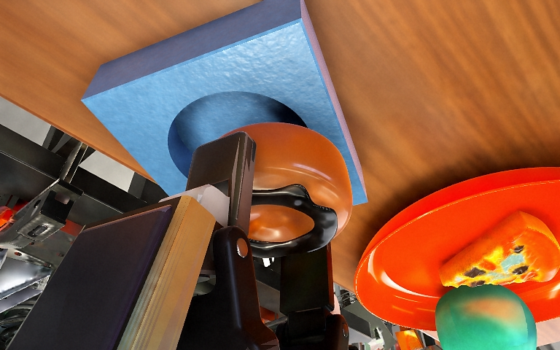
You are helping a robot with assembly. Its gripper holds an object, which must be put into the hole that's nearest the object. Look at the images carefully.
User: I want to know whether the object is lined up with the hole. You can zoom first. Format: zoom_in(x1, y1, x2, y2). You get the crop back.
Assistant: zoom_in(180, 0, 510, 330)
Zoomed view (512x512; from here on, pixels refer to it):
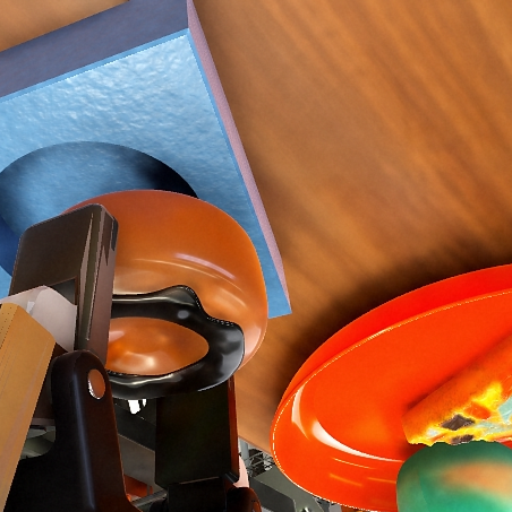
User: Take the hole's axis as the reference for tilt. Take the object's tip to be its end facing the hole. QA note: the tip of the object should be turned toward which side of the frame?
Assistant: Right
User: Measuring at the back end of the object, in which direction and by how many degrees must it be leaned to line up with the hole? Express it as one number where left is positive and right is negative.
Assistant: +2°
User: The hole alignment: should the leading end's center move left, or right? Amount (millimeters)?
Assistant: left, 13 mm
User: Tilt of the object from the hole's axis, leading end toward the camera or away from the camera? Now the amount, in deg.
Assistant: toward, 3°
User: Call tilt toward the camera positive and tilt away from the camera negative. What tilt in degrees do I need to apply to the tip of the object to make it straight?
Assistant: -3°
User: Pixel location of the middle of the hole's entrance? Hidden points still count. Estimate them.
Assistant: (94,235)
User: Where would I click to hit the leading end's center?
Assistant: (143,267)
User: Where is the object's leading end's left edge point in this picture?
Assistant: (31,263)
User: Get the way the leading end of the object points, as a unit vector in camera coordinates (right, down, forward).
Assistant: [-0.02, -0.77, 0.64]
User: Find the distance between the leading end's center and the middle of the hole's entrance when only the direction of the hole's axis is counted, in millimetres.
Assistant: 11 mm
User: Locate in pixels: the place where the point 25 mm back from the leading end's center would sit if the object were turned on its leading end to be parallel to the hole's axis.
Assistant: (141,345)
